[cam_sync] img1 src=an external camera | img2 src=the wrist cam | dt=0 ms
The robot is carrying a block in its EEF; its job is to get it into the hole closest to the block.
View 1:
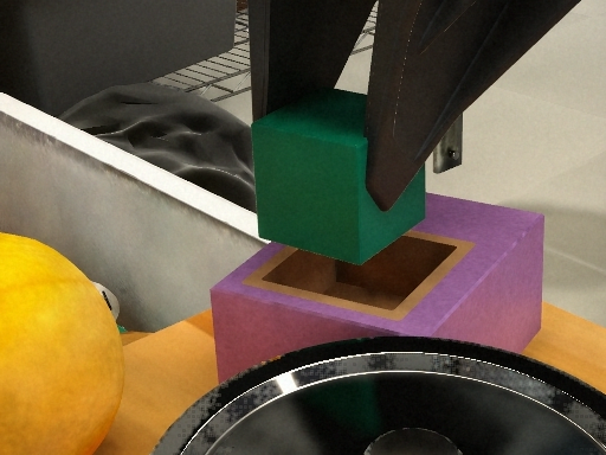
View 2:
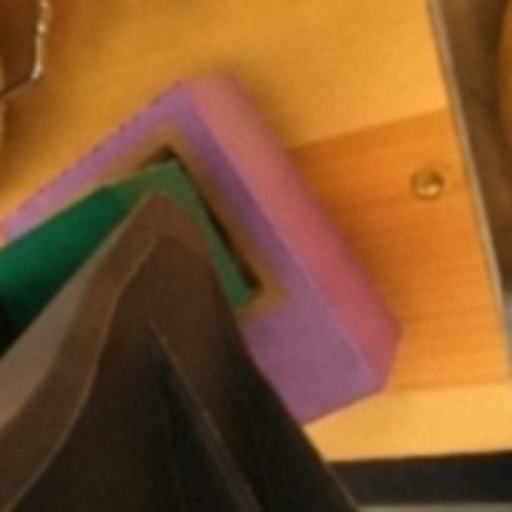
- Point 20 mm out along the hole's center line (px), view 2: (106, 288)

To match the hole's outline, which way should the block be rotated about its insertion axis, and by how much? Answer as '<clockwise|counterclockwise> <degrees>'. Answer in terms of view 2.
counterclockwise 5

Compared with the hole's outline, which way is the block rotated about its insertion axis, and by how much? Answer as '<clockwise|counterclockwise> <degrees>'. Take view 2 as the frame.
clockwise 5
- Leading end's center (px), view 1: (342, 228)
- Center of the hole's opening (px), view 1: (360, 262)
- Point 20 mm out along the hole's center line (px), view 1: (357, 186)

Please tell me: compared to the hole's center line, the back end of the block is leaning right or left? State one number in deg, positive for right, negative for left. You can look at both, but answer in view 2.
0
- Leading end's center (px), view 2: (151, 259)
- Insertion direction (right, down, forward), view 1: [0.05, 0.90, 0.43]
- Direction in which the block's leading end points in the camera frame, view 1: [0.05, 0.90, 0.43]
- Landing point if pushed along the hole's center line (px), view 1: (344, 259)

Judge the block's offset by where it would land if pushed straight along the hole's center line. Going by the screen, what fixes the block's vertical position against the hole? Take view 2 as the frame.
Bring it lower

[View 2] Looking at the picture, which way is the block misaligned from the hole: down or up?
Up
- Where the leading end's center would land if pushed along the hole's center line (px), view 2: (168, 249)
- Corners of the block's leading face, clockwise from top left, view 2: (60, 225), (175, 157), (252, 296), (130, 352)
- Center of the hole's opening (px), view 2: (151, 260)
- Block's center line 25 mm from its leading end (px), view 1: (339, 130)
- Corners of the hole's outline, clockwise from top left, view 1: (260, 279), (332, 220), (458, 246), (392, 311)
